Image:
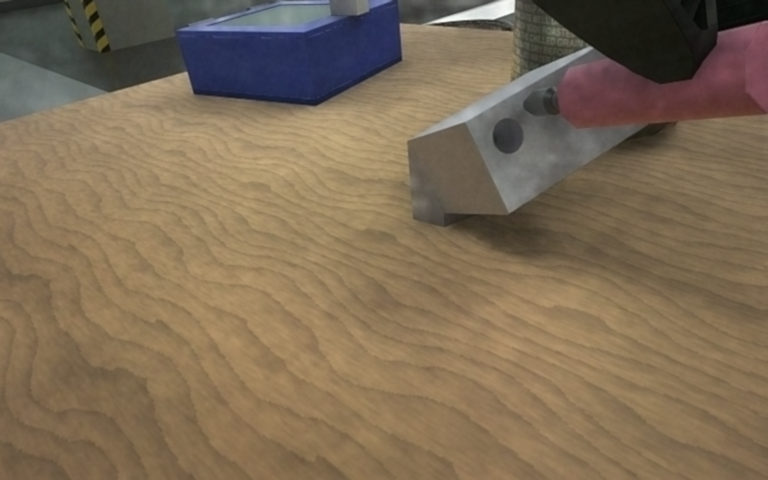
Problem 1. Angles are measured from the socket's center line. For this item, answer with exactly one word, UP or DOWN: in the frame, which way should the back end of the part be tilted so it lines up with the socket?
UP
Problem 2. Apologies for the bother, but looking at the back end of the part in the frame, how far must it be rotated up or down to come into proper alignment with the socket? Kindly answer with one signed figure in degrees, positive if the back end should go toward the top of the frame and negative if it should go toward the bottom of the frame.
+5.2°
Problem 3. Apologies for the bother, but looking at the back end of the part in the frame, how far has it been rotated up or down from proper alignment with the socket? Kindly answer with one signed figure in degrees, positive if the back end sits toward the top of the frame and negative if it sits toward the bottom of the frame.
-5.2°
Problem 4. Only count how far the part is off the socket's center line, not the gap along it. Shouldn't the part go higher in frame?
No
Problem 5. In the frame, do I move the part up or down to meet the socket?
down
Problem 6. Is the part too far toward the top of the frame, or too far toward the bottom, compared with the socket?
Too far toward the top
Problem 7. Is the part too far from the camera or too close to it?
Too far from the camera, by 6.3 mm.
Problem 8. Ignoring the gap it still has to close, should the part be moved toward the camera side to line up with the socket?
Yes
